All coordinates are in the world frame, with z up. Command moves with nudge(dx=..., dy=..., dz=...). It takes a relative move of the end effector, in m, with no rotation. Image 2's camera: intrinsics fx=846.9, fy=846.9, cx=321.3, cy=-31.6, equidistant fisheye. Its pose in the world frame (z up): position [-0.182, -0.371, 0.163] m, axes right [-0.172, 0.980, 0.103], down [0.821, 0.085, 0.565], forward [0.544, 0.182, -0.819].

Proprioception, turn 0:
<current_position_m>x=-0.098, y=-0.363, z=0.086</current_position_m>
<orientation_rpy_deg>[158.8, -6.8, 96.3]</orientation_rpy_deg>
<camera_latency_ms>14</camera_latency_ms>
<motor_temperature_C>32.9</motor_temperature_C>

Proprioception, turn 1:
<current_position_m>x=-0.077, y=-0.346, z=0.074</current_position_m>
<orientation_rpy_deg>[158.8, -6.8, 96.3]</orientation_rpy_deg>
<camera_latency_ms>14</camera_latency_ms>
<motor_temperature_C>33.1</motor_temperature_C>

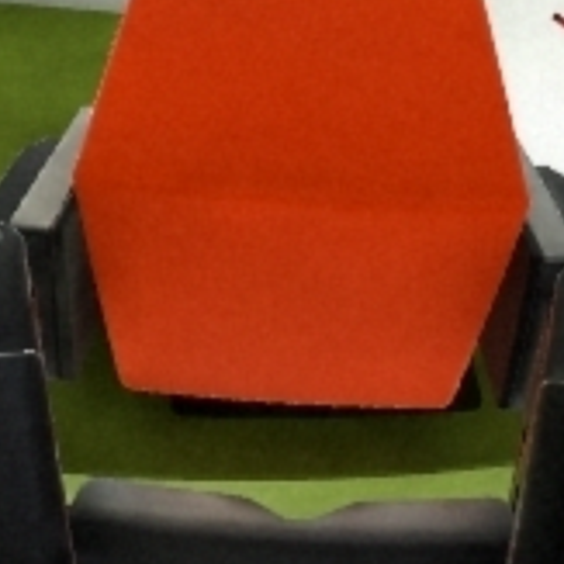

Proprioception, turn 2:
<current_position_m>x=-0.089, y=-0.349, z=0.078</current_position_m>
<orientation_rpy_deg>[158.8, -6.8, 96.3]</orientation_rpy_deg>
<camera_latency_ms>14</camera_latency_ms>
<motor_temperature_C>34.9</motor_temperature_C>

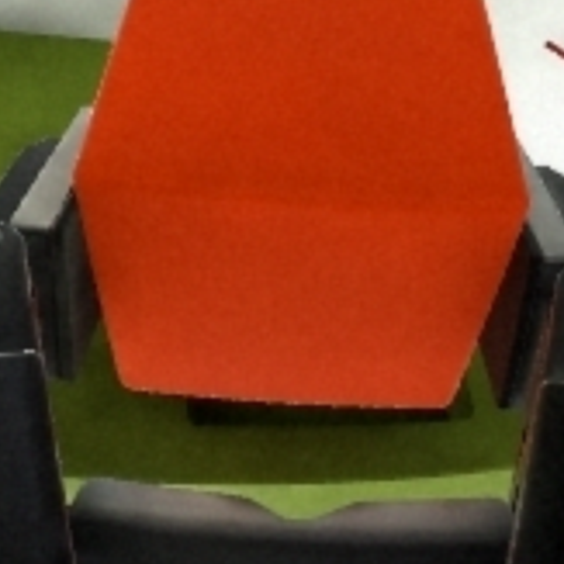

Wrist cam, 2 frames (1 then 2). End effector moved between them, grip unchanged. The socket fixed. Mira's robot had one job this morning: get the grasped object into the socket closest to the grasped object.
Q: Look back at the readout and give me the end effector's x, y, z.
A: x=-0.089, y=-0.349, z=0.078
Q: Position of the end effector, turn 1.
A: x=-0.077, y=-0.346, z=0.074
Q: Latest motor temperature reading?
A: 34.9 C
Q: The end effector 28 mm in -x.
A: nudge(dx=-0.028, dy=0.000, dz=0.000)
